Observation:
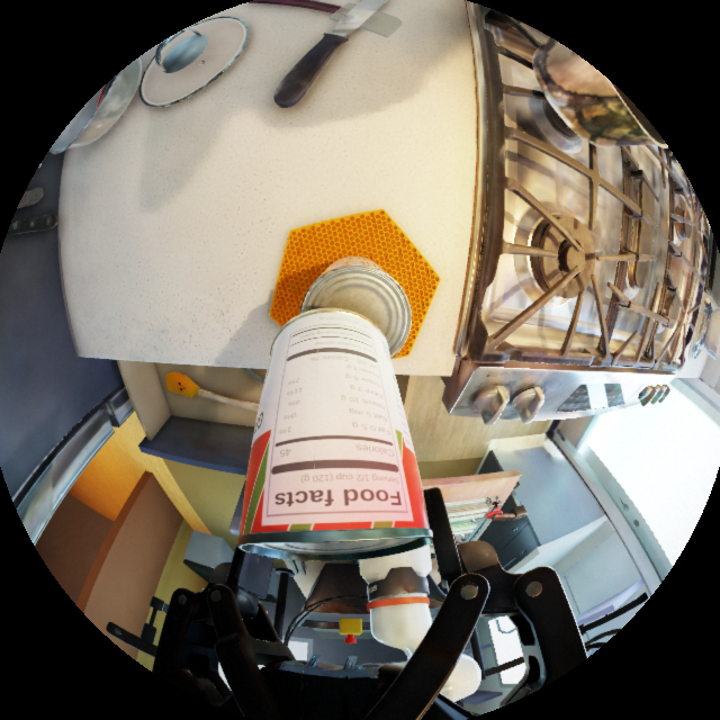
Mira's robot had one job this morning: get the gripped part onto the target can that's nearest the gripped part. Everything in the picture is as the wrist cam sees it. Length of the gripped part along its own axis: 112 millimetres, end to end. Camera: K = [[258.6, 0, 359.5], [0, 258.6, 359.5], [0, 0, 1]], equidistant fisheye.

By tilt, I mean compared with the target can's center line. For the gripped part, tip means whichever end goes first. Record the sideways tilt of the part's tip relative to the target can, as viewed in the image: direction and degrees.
Left, 5°
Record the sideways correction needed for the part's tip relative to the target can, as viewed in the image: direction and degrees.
Right, 5°
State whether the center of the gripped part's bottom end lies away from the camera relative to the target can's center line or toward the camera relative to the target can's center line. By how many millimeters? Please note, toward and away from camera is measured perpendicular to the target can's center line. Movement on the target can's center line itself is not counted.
22.1 mm away
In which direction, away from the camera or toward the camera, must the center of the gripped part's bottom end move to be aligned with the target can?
toward
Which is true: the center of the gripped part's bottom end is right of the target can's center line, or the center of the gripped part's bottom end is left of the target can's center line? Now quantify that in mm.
14.5 mm left
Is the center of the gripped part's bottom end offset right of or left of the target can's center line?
left
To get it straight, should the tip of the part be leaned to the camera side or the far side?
Lean it 15° to the far side.
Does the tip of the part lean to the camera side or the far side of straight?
It leans to the camera side, by 15°.
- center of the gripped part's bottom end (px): (330, 359)
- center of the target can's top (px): (355, 321)
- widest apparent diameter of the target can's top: 113 px
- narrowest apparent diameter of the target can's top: 107 px
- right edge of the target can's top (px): (411, 327)
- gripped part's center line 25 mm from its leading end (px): (330, 389)
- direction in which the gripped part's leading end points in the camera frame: [-0.09, -0.66, 0.74]
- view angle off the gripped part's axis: 41 degrees
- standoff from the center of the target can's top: 12.9 mm
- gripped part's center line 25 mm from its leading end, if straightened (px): (326, 379)
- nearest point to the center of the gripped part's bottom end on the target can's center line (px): (356, 328)
